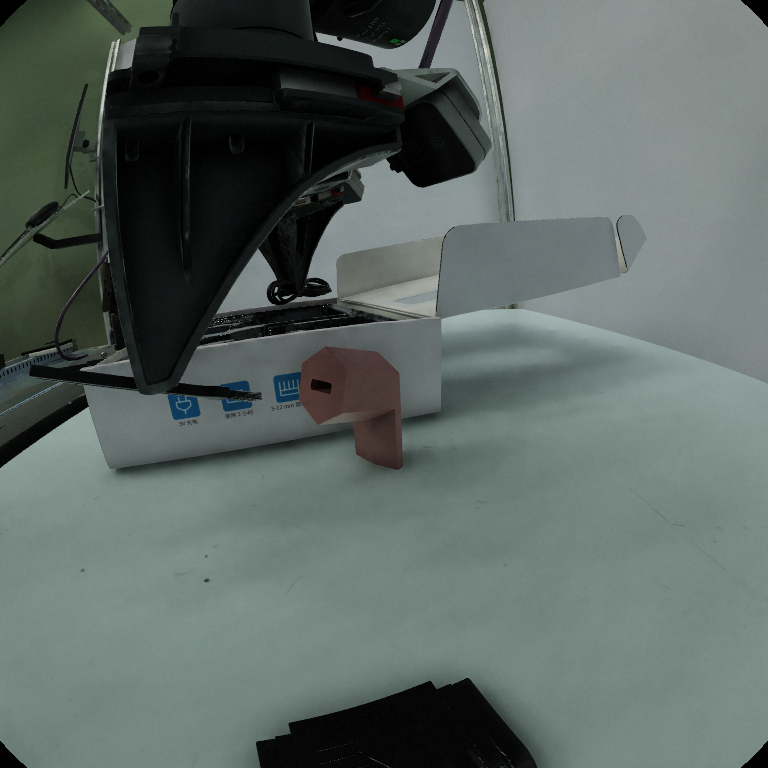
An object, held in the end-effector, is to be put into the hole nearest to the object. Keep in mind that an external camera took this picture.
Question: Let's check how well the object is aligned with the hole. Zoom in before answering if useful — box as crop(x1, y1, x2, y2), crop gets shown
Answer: crop(130, 260, 410, 540)
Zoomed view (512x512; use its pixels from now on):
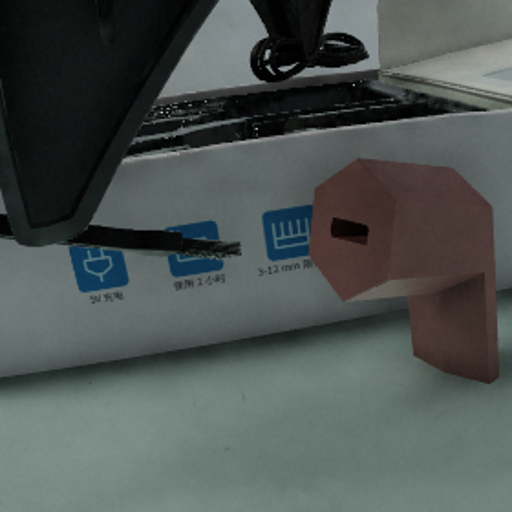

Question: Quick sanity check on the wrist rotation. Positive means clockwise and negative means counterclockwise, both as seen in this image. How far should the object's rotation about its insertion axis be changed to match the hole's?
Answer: 15.0°

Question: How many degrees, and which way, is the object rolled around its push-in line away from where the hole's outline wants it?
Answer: 15.0° counterclockwise.

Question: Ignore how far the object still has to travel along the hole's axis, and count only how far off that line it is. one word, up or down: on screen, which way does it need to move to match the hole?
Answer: up

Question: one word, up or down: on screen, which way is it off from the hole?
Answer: down

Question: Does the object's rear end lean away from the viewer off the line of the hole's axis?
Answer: yes

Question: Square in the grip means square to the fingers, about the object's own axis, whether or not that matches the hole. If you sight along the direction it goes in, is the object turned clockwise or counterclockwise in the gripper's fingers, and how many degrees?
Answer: Counterclockwise, 14.6 degrees

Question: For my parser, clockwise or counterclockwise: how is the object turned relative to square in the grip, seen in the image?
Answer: counterclockwise

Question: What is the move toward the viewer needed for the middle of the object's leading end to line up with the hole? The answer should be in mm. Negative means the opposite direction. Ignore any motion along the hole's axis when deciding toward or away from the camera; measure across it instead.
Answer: 2.2

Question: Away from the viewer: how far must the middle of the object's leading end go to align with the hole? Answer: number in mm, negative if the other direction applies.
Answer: -2.2

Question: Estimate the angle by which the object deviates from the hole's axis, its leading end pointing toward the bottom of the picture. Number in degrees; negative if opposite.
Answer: 6.2

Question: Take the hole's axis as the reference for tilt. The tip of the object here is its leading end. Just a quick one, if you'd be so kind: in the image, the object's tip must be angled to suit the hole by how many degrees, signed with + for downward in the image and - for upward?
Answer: -6.2°
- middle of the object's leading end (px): (234, 251)
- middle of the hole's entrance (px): (348, 230)
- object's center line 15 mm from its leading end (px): (161, 244)
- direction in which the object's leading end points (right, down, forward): [0.75, 0.11, 0.65]
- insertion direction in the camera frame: [0.63, 0.00, 0.77]
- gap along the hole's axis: 27.9 mm
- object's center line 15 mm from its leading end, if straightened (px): (165, 253)
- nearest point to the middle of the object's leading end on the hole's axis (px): (239, 231)
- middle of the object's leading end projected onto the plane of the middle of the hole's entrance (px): (342, 248)
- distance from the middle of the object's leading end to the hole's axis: 4.4 mm
